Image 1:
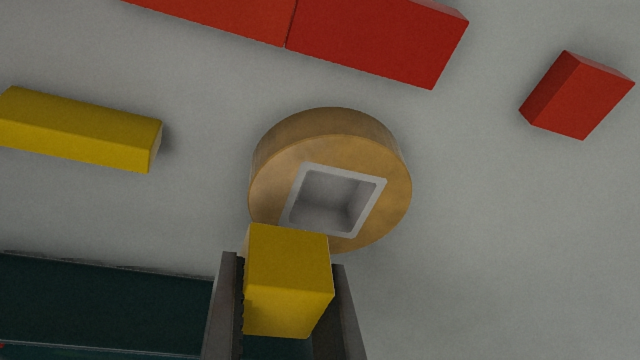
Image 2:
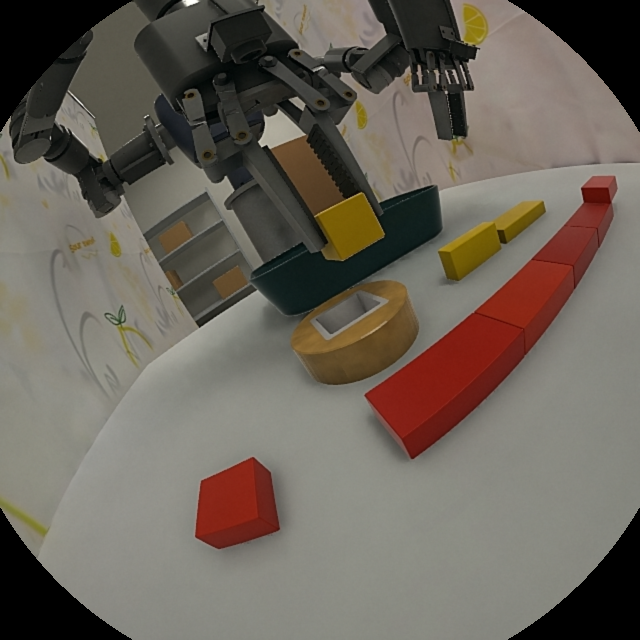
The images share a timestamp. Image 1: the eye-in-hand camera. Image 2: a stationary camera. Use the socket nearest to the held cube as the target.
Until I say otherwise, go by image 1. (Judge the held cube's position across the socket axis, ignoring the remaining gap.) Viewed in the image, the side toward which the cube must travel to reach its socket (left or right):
Right

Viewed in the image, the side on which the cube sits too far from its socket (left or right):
Left

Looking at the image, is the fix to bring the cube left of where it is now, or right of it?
The fix is to bring it right.

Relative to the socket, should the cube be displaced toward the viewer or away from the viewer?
Away from the viewer
